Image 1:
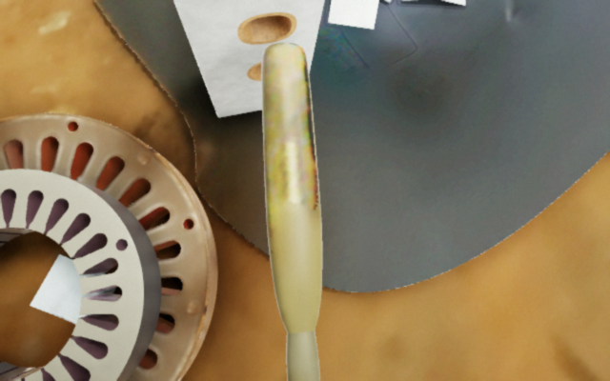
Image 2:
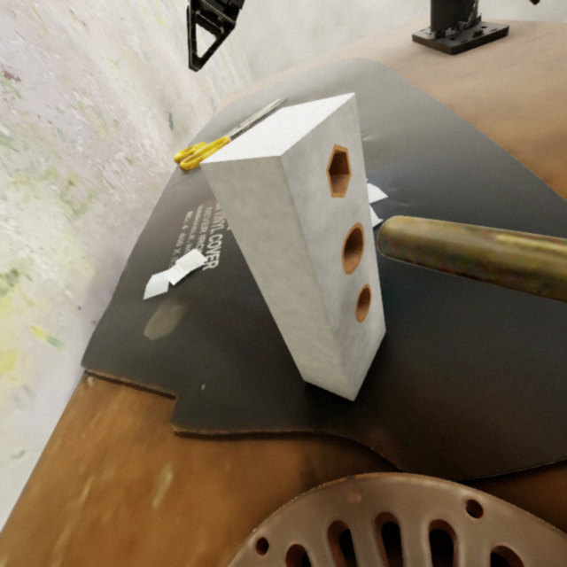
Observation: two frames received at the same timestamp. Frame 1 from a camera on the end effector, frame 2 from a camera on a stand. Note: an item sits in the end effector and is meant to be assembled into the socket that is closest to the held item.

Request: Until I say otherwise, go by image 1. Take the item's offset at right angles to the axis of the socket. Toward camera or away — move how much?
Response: 4.0 mm away from the camera.
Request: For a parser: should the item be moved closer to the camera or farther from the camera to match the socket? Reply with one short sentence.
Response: It should be moved farther from the camera.
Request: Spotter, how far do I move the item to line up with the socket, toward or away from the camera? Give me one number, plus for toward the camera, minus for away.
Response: -4.0 mm
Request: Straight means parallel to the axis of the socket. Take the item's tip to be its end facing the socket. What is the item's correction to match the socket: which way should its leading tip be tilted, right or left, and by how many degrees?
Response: Left, 9 degrees
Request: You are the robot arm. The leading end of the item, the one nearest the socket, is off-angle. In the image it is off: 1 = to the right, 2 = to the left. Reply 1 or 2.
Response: 1
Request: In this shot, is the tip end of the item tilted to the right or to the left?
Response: It's tilted to the right.
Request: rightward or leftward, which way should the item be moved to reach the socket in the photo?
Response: leftward
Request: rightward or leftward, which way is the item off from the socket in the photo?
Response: rightward
